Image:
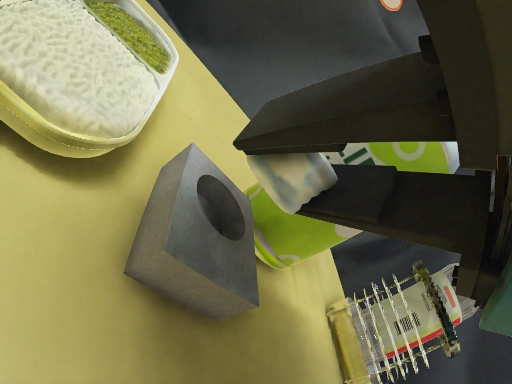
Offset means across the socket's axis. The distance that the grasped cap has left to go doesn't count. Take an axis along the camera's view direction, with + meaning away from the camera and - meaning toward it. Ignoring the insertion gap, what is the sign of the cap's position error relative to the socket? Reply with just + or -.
-
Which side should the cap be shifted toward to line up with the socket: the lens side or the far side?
the far side
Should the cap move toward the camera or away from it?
away
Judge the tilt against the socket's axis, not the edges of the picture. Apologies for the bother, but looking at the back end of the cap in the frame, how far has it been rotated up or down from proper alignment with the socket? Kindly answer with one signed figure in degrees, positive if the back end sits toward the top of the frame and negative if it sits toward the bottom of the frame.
+5°
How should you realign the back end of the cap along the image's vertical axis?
Tilt it down
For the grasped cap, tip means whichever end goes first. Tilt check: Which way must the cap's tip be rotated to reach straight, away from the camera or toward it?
The tip must be rotated 7° away from the camera.
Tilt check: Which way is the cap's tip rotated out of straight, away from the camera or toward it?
The tip is rotated 7° toward the camera.
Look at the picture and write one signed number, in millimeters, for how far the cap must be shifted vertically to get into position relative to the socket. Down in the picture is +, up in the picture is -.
-1.8 mm
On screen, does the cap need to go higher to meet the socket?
Yes
